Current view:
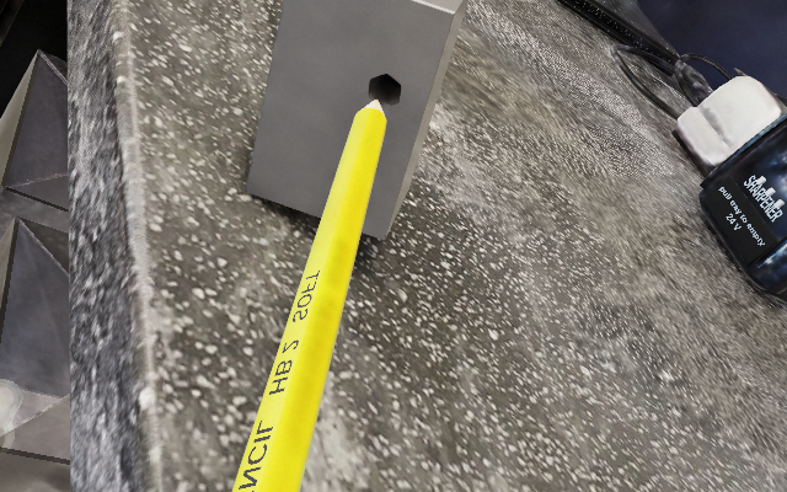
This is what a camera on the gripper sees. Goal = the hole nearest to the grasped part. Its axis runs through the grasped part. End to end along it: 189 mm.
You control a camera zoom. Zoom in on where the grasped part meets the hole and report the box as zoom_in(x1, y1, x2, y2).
zoom_in(310, 30, 460, 180)
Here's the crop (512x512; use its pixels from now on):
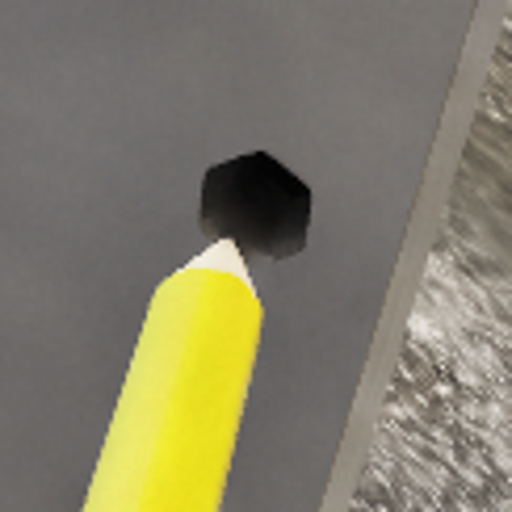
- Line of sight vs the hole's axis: 22.1 deg
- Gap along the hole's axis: 10.8 mm
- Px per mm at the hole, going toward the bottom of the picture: 13.8
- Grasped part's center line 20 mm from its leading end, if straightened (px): (154, 343)
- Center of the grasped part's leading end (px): (229, 237)
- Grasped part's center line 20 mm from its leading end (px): (195, 357)
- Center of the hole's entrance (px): (254, 210)

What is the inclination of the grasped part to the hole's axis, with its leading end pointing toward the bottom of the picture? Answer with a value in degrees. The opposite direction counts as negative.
-2.2

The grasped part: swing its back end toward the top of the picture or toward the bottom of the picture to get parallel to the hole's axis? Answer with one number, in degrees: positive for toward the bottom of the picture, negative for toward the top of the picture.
-2.2

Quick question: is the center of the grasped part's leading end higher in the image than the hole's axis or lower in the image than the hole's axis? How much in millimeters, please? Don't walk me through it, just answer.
1.6 mm higher

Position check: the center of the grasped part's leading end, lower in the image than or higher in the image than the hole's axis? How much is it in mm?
1.6 mm higher
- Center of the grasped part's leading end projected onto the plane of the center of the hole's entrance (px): (264, 188)
